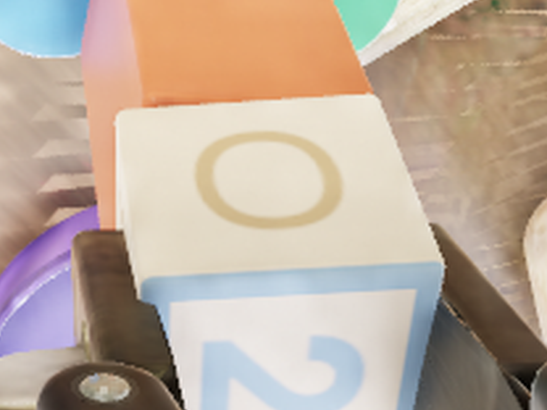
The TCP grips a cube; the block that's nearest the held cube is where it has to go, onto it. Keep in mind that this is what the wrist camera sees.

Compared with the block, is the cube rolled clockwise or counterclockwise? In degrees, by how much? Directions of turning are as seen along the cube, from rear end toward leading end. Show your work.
Across its leading end, its midline runs from [115, 205] to [365, 190]
Matched to the block, that would run from [117, 187] to [360, 208]
So it's rolled about 11° counterclockwise
=> Counterclockwise, 11°
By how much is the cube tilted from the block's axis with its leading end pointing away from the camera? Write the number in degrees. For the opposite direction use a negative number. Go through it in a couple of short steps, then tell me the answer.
If it were straight, the cube would be seen about 37° from end-on
It's seen about 41° from end-on
Its rear end leans 41 - 37 = 4° farther from the camera, so its leading end points closer to the camera
=> -4
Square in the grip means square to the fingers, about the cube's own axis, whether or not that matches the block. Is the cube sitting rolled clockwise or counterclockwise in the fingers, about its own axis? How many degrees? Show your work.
Across its leading end, its midline runs from [115, 205] to [365, 190]
Square in the fingers, that would run from [115, 200] to [364, 195]
So it's rolled about 3° counterclockwise
=> Counterclockwise, 3°
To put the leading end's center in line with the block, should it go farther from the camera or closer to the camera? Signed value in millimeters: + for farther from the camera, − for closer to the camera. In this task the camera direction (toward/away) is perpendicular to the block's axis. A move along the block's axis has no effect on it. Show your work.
Leading end at [239, 197], block at [240, 204]
Gap along the axis ≈ 2.4 mm
Pushed straight on, it lands at [236, 186]
Its miss has a component of 18.5 px closer to the camera
Scale that way ≈ 6.34 px/mm
Offset = 18.5 / 6.34 = 2.9 mm
=> 2.9
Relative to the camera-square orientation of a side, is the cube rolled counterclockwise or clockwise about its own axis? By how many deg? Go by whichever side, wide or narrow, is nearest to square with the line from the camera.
Clockwise, 13°
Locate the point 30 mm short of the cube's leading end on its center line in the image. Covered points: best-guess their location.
[283, 375]
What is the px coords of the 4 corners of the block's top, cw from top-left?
[145, 93], [389, 117], [325, 304], [103, 283]
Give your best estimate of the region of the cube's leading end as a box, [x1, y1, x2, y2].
[114, 88, 378, 294]
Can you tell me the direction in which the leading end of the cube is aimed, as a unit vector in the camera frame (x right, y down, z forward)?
[0.02, -0.62, 0.78]
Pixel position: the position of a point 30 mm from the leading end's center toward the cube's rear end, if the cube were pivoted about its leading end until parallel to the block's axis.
[281, 364]
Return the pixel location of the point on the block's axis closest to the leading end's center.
[243, 216]
